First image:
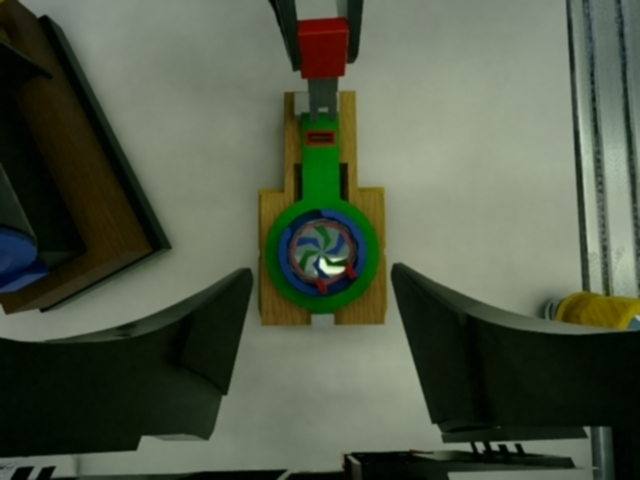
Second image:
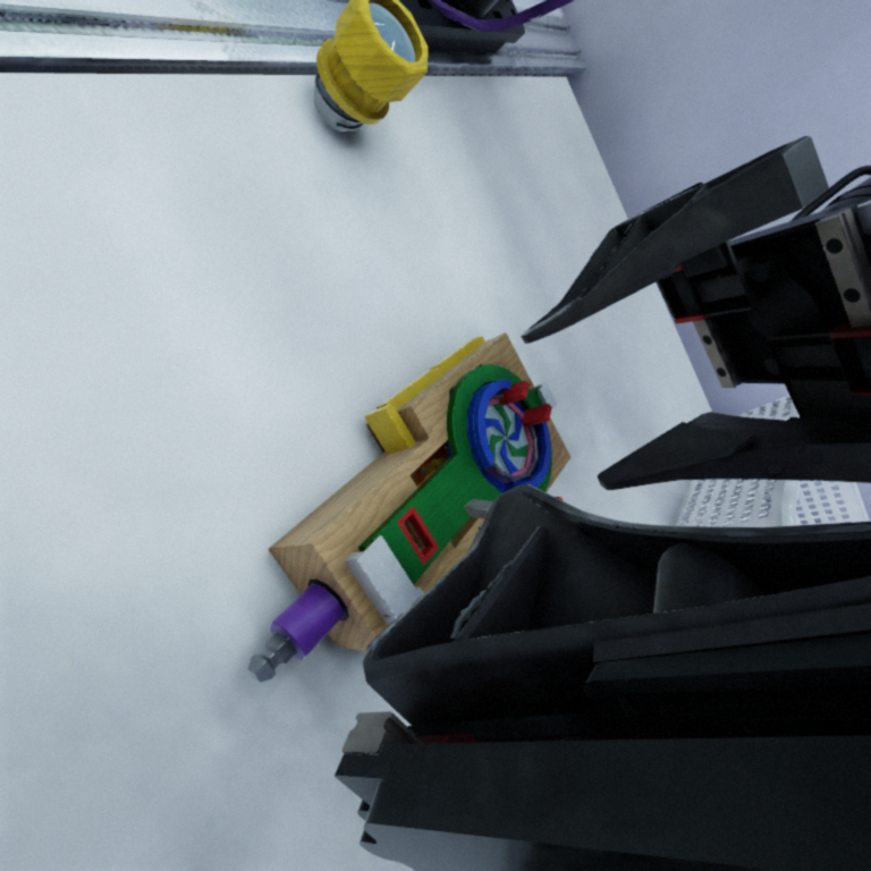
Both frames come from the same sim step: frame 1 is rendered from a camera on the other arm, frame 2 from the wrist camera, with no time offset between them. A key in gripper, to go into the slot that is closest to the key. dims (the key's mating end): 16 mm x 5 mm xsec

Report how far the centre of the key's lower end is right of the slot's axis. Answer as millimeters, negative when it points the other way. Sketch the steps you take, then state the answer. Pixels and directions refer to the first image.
Leading end at (323, 121), slot at (320, 138)
Gap along the axis ≈ 31.5 mm
Pushed straight in, it lands at (323, 143)
Its miss has a component of 2.8 px right
Scale that way ≈ 1.33 px/mm
Offset = 2.8 / 1.33 = 2.1 mm
Answer: 2.1

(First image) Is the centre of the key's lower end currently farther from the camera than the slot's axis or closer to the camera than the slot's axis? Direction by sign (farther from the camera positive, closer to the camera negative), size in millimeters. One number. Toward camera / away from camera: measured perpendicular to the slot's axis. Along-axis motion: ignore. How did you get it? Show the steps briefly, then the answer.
The first image: leading end at (323, 121), slot at (320, 138)
The second image: leading end at (474, 517), slot at (418, 535)
Let g be the gap along the axis, d the offset away from the first image's camera, and s the offset to the right in the first image
s ≈ 2.1 mm
In the first image it looks 9.4 mm out along the axis: 0.43 g + 0.9 d - 0.01 s = 9.4
In the second image it looks 22.6 mm out along the axis: 0.65 g - 0.63 d - 0.41 s = 22.6
Solving: g = 31.6 mm, d = -4.6 mm
Answer: -4.6

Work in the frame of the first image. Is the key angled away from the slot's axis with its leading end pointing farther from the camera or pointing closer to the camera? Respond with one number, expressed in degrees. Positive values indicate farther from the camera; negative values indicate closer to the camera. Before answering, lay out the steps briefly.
If it were straight, the key would be seen about 29° from end-on
It's seen about 46° from end-on
Its rear end leans 46 - 29 = 17° farther from the camera, so its leading end points closer to the camera
Answer: -17

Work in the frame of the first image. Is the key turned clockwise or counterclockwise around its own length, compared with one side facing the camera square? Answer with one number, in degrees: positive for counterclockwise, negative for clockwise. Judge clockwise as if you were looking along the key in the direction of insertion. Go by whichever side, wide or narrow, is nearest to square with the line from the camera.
3

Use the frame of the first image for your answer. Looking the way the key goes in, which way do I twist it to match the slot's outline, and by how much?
Clockwise, 3°

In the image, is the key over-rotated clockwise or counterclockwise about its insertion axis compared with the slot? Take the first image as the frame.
counterclockwise
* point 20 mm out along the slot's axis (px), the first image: (320, 124)
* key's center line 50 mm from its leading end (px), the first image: (322, 30)
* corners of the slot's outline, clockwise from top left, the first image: (308, 134), (331, 133), (332, 142), (308, 142)
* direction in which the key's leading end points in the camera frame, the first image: [0.02, 0.34, 0.94]
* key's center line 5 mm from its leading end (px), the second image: (481, 519)
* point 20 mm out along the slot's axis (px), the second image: (450, 531)
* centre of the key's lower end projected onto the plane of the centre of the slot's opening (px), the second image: (422, 524)

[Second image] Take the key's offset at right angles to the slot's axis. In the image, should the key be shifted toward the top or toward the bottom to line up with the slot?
Toward the bottom

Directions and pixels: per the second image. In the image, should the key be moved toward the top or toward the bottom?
Bottom
